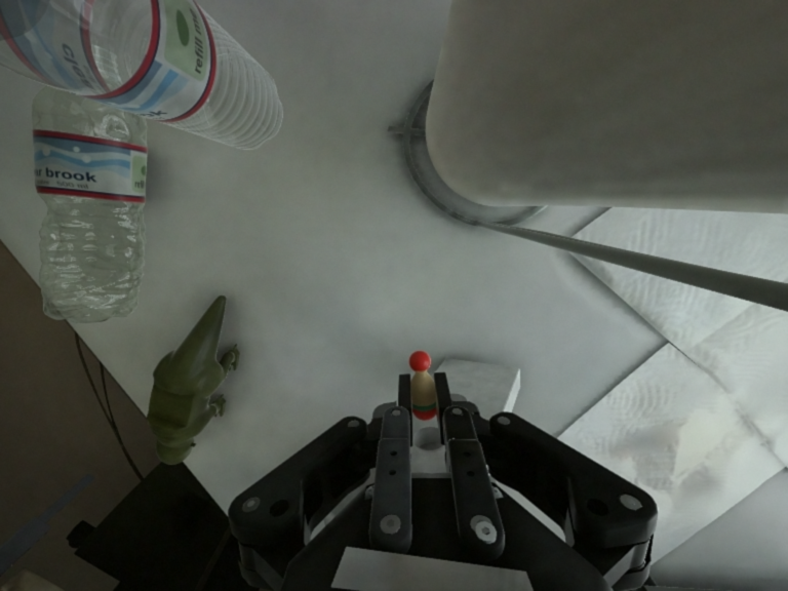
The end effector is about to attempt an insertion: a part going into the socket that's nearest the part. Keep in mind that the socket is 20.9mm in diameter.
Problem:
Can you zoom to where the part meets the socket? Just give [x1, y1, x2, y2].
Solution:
[340, 310, 530, 500]
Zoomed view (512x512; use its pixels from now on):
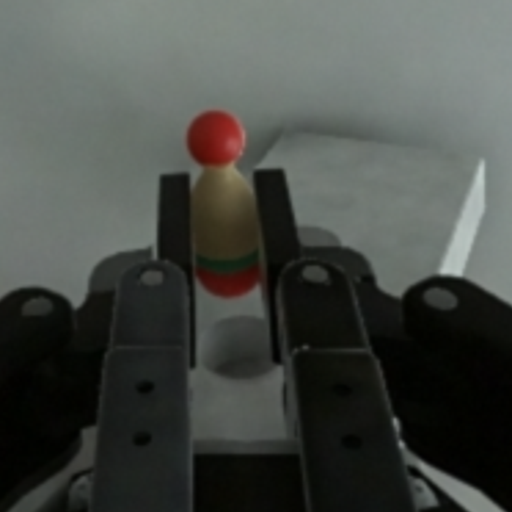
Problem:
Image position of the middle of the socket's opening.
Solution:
(241, 346)
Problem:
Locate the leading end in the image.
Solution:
(229, 281)
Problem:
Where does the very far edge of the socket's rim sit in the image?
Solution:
(237, 315)
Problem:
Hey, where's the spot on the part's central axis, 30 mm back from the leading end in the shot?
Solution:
(217, 155)
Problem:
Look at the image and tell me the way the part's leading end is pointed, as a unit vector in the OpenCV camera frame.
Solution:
[0.11, 0.95, 0.28]
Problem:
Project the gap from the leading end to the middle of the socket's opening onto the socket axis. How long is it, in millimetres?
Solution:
23 mm
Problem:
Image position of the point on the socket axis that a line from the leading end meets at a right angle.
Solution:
(231, 258)
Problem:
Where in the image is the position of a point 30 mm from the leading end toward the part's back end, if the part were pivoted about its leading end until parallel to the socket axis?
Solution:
(215, 154)
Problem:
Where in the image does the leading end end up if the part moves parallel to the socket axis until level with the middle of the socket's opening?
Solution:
(240, 372)
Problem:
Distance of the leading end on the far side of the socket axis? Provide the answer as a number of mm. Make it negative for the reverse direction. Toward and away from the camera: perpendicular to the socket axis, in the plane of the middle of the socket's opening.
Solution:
-8
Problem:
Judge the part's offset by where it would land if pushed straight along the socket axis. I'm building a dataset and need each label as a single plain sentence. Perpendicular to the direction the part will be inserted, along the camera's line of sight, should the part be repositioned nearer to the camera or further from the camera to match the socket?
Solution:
It should be repositioned further from the camera.
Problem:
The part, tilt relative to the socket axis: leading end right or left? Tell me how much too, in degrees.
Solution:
Left, 1 deg
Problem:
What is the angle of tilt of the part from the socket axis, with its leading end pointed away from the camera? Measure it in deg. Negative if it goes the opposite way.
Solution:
1
